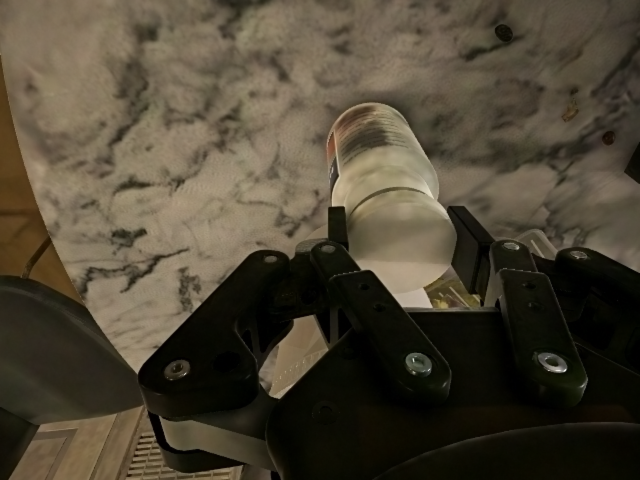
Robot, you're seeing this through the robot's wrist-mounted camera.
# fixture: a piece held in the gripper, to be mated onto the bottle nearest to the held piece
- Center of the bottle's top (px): [393, 228]
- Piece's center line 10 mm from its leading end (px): [399, 252]
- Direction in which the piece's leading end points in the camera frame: [-0.01, -0.58, 0.82]
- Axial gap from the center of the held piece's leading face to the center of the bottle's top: 3.3 mm
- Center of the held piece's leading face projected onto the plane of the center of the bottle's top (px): [394, 233]
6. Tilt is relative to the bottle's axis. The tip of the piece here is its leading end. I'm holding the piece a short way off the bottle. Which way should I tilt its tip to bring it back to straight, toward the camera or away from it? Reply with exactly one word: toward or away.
toward
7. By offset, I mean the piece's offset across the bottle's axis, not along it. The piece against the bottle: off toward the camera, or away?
away
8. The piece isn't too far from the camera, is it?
Yes, it is.
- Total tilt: 2°
